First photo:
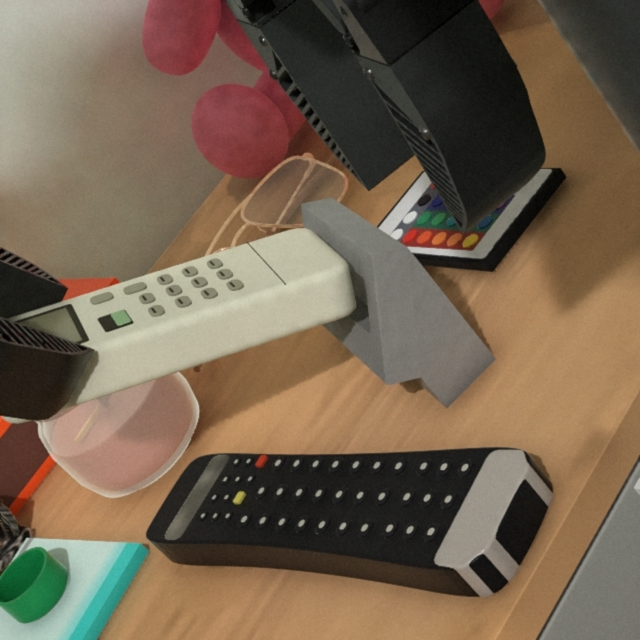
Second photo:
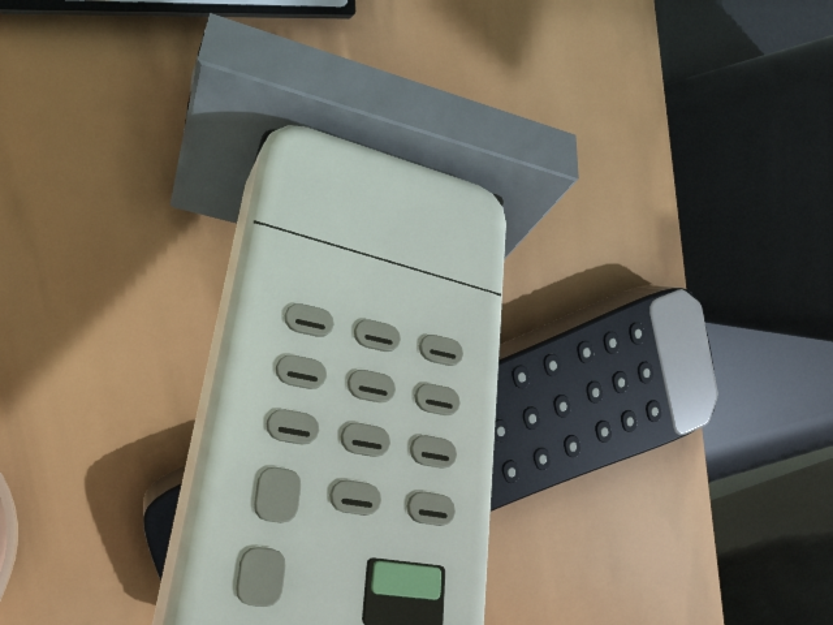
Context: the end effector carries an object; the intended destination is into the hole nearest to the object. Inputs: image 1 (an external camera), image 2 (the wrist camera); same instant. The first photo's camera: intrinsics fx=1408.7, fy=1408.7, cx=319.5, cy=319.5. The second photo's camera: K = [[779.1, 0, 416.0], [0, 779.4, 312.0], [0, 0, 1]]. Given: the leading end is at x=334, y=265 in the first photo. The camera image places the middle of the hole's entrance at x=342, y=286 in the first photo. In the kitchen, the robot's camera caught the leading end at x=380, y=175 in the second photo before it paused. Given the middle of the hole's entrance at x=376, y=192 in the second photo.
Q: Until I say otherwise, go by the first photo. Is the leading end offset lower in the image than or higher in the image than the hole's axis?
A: higher

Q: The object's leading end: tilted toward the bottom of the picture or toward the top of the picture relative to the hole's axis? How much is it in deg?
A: up, 5.5°

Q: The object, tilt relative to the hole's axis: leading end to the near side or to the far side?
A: near side

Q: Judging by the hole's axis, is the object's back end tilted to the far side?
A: yes

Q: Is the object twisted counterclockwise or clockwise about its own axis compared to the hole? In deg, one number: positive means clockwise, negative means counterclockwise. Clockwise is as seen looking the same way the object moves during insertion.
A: 2.8

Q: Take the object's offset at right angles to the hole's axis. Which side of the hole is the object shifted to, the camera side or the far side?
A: The camera side, 1.0 mm.

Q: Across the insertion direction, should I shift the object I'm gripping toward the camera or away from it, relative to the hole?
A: I should shift it away from the camera.
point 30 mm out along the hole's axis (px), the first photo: x=270, y=302
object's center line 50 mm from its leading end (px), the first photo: x=214, y=304
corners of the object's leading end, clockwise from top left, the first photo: x=309, y=225, x=351, y=261, x=361, y=308, x=319, y=270
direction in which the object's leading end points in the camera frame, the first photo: [0.92, -0.31, 0.23]
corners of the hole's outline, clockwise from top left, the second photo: x=265, y=125, x=508, y=198, x=468, y=247, x=245, y=186
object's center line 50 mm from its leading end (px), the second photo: x=354, y=382
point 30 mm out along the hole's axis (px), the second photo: x=366, y=300
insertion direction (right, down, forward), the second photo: [0.05, -0.87, 0.49]
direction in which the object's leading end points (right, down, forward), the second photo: [0.09, -0.91, 0.41]
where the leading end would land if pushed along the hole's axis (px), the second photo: x=381, y=169
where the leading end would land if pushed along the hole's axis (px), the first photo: x=338, y=265
